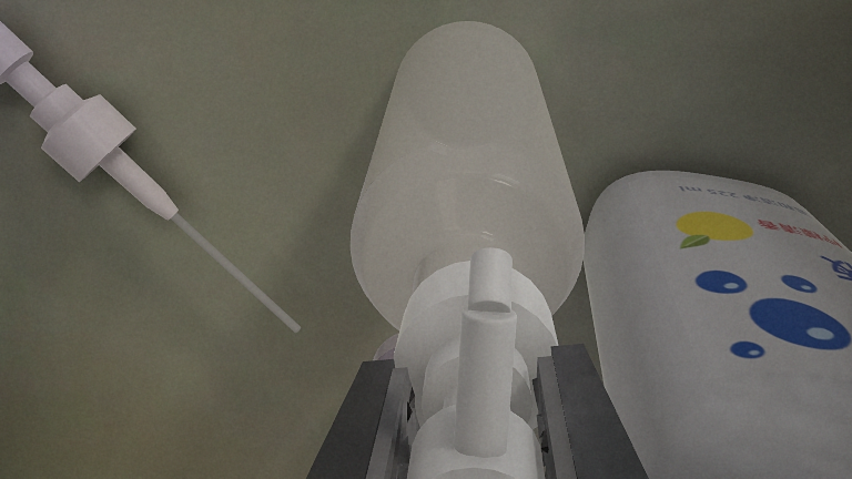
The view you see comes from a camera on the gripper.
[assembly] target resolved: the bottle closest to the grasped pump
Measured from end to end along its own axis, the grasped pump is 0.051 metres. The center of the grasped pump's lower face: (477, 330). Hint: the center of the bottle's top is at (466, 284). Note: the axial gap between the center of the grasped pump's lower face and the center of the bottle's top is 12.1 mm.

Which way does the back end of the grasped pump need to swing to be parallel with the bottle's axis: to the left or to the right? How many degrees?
0 degrees
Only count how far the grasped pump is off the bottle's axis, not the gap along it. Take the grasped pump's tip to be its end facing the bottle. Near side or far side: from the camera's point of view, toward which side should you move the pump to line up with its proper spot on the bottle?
Near side
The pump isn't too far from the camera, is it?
Yes, it is.
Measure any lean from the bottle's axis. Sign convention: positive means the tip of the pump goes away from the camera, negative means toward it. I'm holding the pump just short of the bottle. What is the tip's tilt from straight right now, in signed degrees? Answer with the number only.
13
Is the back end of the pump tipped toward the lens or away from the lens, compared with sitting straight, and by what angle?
Toward the lens, 13°
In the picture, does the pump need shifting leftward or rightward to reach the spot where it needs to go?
It needs shifting leftward.
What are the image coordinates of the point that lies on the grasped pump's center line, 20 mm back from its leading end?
(477, 384)
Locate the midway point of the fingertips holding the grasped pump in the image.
(477, 407)
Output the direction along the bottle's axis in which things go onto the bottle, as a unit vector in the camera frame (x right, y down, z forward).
[0.05, -0.47, 0.88]
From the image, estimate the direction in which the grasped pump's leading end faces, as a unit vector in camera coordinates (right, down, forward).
[0.06, -0.26, 0.96]
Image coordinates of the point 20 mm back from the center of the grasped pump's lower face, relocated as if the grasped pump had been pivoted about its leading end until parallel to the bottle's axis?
(478, 410)
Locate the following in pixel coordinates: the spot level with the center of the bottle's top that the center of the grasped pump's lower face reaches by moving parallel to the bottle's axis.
(476, 292)
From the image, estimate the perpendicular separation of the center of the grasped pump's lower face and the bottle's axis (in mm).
2.4
